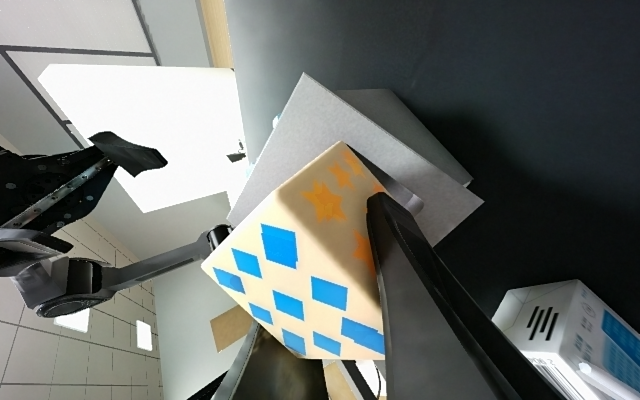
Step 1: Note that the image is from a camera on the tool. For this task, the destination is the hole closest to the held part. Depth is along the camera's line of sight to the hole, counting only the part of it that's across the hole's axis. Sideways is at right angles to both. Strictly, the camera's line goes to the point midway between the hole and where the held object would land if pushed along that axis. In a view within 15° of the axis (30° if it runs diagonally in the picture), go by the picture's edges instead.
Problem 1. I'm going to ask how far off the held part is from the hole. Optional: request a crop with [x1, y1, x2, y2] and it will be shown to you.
[230, 80, 530, 380]
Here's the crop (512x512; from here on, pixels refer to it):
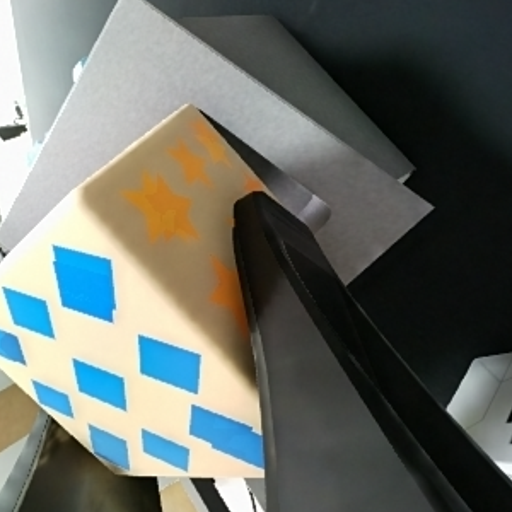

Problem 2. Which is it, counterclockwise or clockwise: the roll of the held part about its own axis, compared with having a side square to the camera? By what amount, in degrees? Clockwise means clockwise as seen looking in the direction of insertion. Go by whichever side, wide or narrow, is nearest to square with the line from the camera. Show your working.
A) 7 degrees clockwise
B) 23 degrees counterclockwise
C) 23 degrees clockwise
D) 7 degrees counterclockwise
Across its leading end, its midline runs from [129, 161] to [244, 285]
Square to the camera, that would run from [115, 185] to [267, 267]
So it's rolled about 23° clockwise
=> C

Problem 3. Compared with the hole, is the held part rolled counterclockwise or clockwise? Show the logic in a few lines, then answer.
Across its leading end, its midline runs from [129, 161] to [244, 285]
Matched to the hole, that would run from [119, 174] to [258, 276]
So it's rolled about 13° clockwise
=> Clockwise

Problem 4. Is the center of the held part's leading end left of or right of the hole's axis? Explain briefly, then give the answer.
Leading end at [188, 225], hole at [204, 223]
Gap along the axis ≈ 11.8 mm
Pushed straight in, it lands at [193, 215]
Its miss has a component of 12.7 px left
Scale that way ≈ 2.82 px/mm
Offset = 12.7 / 2.82 = 4.5 mm
=> Left

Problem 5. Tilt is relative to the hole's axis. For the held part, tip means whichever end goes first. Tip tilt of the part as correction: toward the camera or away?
As correction, the tip should be tilted 16° away from the camera.

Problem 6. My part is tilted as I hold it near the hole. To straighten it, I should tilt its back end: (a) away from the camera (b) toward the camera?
b

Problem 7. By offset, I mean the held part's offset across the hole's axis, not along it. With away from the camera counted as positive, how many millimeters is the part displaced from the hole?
-1.2 mm

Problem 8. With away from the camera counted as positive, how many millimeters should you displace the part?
1.2 mm
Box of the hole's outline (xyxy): [95, 99, 338, 330]
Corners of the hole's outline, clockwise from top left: [186, 99], [338, 210], [218, 330], [95, 233]
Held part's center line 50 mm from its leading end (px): [118, 354]
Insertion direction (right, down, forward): [0.26, -0.23, 0.94]
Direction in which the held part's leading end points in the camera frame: [0.37, -0.46, 0.81]
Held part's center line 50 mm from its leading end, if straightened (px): [145, 307]
